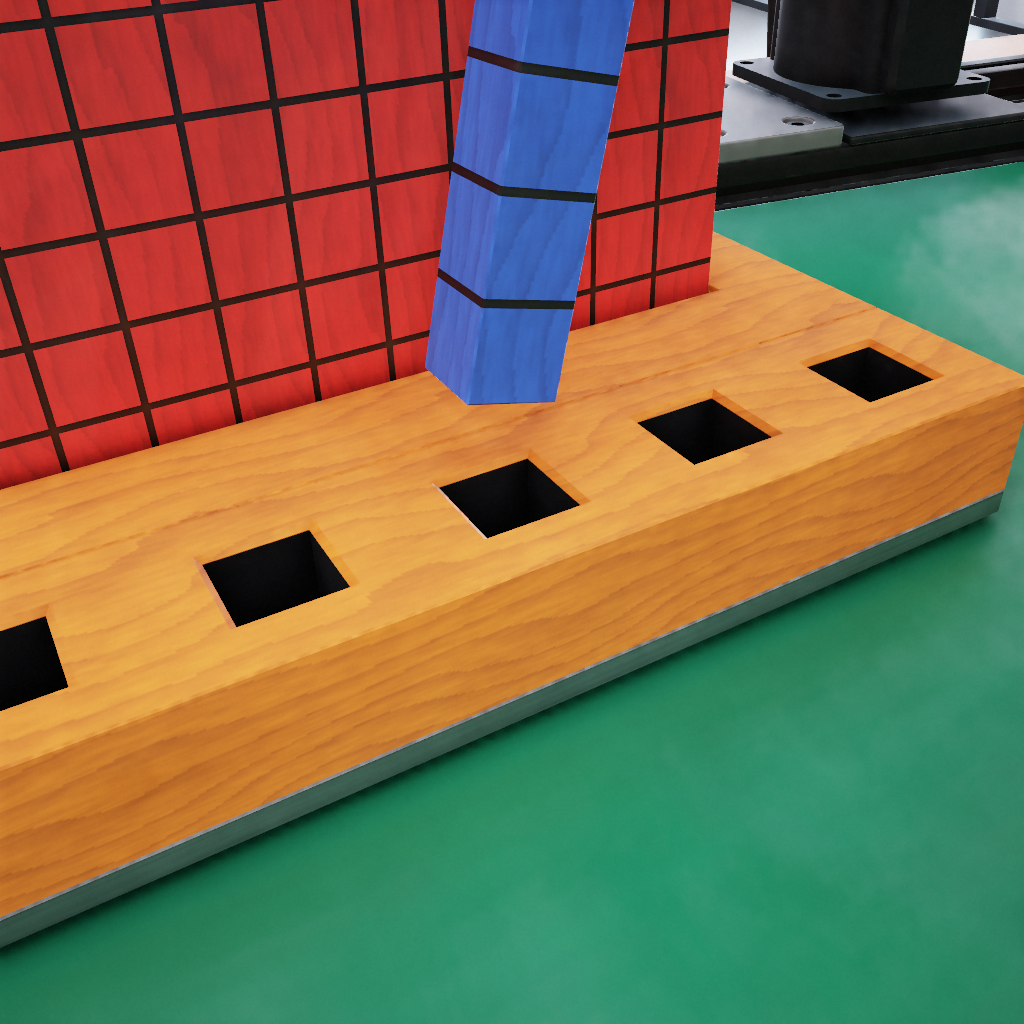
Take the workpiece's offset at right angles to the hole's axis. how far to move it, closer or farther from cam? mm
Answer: closer, 3 mm

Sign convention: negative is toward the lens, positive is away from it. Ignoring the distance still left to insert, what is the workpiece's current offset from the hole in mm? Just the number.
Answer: 3

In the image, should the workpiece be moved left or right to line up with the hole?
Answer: Right

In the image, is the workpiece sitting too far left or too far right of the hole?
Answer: Left

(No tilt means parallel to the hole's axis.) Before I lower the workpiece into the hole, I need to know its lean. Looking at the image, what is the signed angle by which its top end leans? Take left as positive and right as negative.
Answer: -11°

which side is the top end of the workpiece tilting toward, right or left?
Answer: right

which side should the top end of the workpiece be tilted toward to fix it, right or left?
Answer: left

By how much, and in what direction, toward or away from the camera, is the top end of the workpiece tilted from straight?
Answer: 8° away from the camera

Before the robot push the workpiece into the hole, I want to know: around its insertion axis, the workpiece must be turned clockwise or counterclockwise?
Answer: Counterclockwise

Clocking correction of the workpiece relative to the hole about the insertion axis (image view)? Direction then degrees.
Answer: CCW 2 deg

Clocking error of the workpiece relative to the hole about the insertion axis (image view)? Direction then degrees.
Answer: CW 2 deg
